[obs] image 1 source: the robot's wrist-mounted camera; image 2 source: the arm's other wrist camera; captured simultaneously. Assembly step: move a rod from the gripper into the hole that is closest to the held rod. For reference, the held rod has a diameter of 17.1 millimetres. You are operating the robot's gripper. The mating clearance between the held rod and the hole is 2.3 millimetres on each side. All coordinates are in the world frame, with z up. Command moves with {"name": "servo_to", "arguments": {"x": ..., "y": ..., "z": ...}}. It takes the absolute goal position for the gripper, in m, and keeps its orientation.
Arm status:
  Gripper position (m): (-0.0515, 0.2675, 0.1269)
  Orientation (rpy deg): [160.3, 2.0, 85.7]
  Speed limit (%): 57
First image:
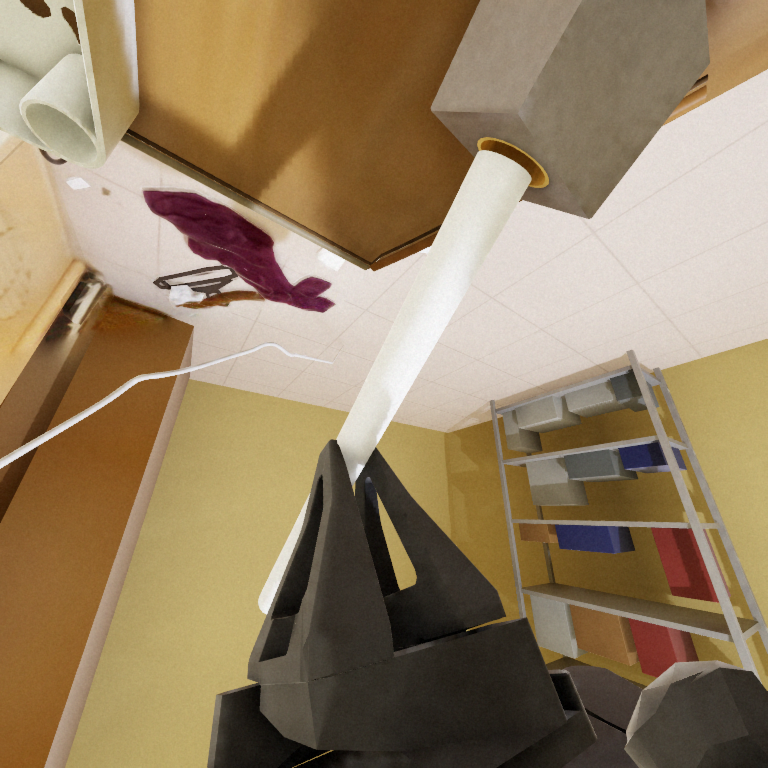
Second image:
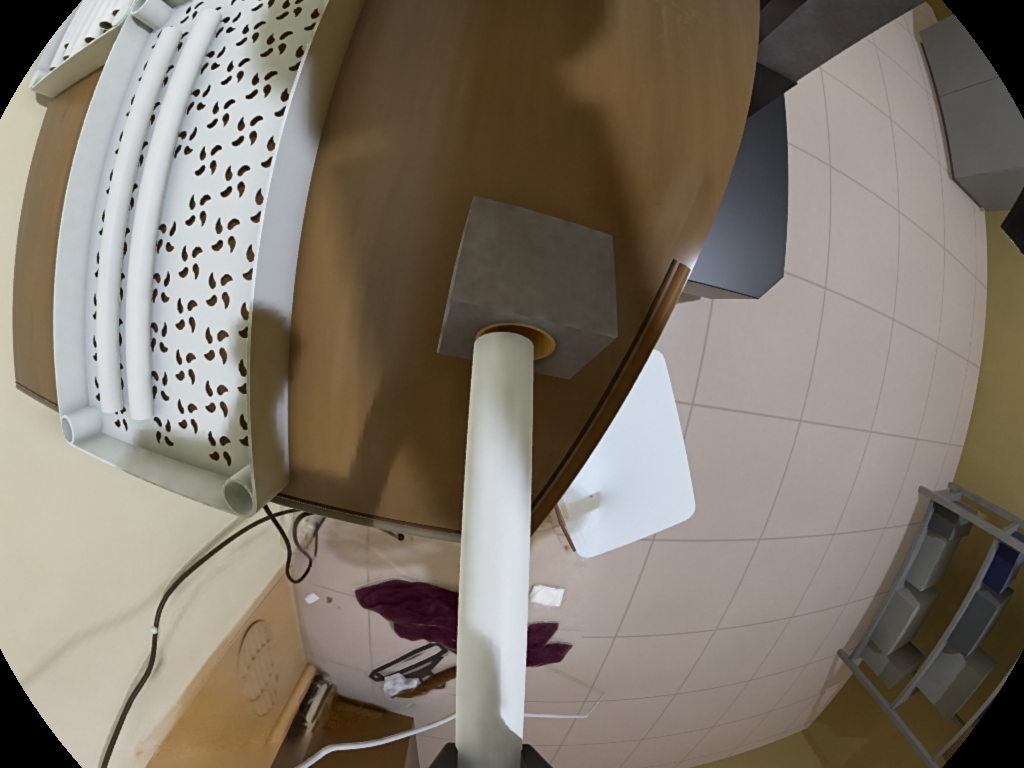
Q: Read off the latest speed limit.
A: 57%

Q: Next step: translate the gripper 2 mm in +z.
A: {"name": "servo_to", "arguments": {"x": -0.0515, "y": 0.2675, "z": 0.1289}}
